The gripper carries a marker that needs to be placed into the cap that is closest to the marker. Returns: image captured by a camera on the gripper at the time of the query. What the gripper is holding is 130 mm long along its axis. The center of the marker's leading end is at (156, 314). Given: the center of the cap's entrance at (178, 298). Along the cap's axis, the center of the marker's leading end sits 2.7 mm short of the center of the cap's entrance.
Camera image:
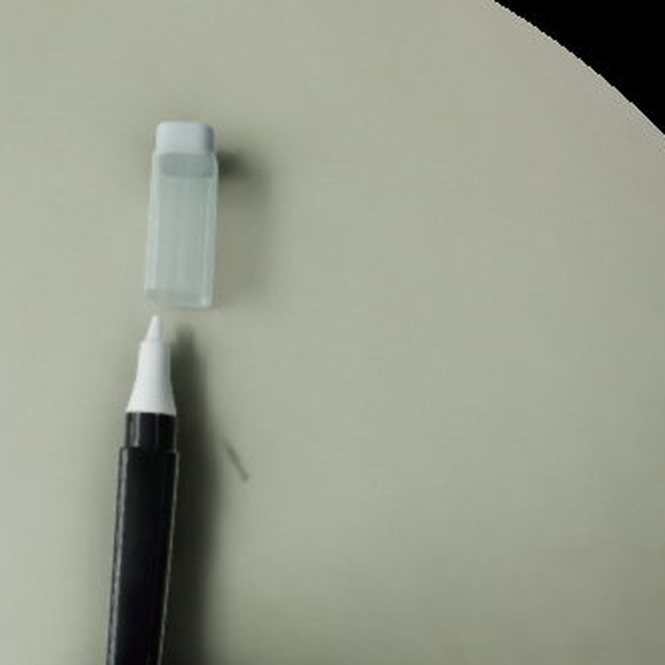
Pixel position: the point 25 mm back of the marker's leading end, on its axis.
(148, 459)
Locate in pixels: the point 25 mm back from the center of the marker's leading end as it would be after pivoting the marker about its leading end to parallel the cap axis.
(145, 459)
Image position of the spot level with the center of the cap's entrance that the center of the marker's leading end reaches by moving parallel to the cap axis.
(157, 300)
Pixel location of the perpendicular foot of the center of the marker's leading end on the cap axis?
(177, 313)
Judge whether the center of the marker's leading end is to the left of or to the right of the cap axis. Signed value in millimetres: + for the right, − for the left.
-3.3
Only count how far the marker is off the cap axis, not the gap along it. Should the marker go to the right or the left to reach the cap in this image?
The right
